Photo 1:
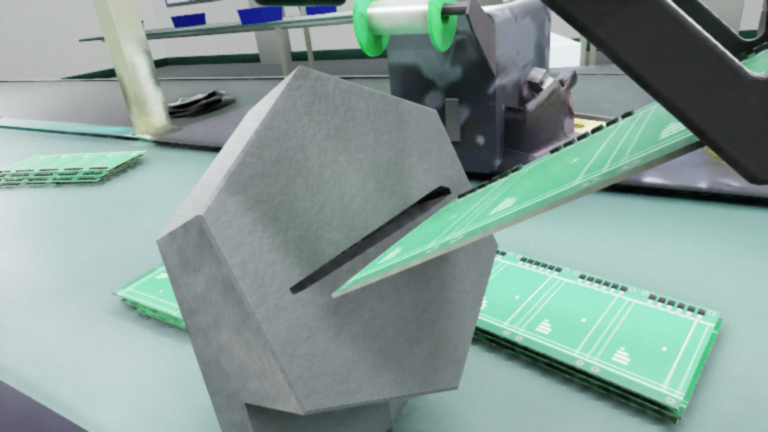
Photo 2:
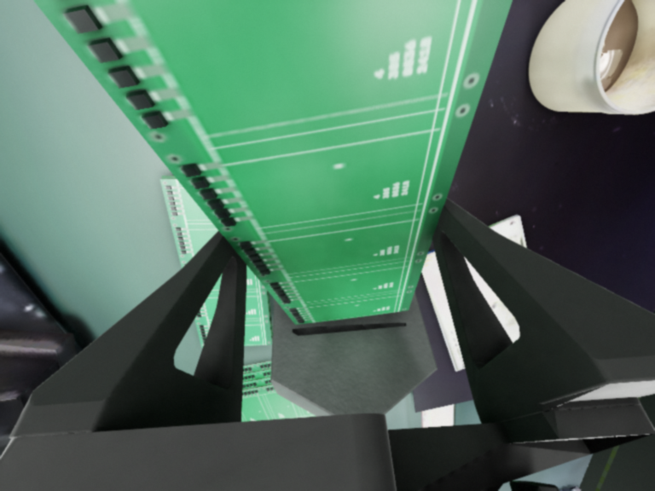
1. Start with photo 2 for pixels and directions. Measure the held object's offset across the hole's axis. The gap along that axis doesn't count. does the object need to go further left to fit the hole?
no
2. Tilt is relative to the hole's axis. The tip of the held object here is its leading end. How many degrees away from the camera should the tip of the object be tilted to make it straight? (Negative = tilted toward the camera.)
-8.9°
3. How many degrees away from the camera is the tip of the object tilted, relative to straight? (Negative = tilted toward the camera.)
8.9°
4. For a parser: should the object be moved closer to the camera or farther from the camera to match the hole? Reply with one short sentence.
It should be moved closer to the camera.
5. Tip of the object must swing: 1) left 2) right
1
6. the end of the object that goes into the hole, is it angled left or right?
right
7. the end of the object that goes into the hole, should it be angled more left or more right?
left
